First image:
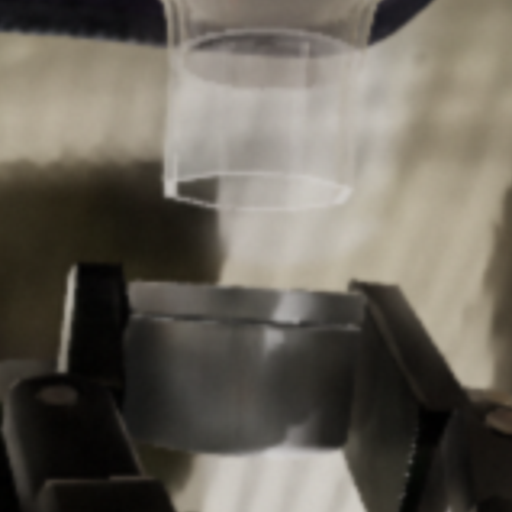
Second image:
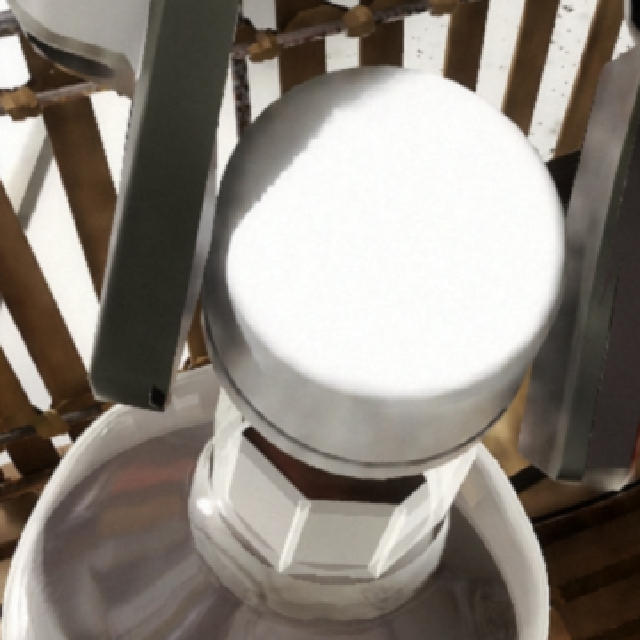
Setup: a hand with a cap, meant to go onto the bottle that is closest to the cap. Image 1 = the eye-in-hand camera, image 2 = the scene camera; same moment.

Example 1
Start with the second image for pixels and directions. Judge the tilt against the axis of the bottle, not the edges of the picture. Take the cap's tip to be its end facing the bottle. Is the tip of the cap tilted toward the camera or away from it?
away

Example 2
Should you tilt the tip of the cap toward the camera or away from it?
toward

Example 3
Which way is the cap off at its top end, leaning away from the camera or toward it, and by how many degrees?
Toward the camera, 7°

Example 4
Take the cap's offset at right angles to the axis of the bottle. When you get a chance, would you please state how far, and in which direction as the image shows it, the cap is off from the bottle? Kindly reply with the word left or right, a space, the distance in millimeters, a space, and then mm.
left 1 mm

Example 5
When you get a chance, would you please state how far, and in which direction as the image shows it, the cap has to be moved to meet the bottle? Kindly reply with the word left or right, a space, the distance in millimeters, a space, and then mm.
right 1 mm

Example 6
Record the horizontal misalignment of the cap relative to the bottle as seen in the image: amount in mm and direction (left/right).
1 mm left

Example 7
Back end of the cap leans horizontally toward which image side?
Right

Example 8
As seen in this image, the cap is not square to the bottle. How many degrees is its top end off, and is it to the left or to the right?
2 degrees, to the right

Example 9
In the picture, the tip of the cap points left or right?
left

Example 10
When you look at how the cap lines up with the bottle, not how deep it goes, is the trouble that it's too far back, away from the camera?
Yes

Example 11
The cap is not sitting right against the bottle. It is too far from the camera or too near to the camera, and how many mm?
Too far from the camera, by 2 mm.

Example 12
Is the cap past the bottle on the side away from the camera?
Yes
